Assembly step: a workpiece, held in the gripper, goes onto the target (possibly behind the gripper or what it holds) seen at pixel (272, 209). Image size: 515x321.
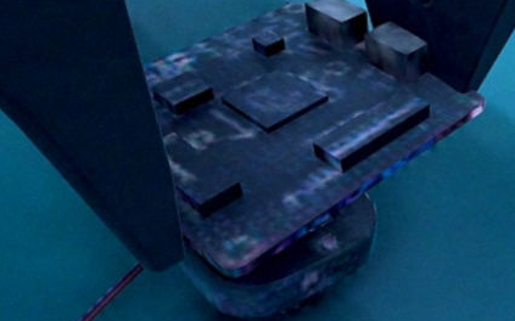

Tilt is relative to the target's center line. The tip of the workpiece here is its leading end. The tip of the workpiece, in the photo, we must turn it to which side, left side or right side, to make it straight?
left
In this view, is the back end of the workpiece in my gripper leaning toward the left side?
Yes
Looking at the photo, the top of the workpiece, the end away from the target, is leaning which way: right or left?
left
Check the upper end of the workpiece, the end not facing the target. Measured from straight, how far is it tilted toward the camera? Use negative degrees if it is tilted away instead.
3.0°
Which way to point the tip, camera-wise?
Toward the camera.
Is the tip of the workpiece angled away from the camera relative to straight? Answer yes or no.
yes
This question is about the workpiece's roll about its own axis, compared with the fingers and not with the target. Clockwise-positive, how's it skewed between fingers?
-6.5°
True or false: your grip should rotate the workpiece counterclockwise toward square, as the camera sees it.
False
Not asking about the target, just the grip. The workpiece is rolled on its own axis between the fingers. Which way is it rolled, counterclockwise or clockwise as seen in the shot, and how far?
Counterclockwise, 6.5°
